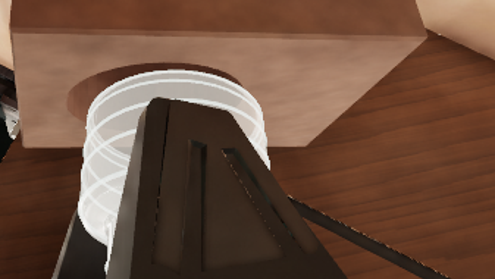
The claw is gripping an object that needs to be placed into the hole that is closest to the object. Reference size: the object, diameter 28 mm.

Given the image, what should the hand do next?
Tilt the object's back end 3.5° right and 13.0° farther from the camera, pivoting on its leading end. Shift the object 3 mm left. Then guide it straight in.
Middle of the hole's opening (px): (154, 101)
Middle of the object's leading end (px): (174, 122)
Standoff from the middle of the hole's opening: 4 mm
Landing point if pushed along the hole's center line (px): (172, 99)
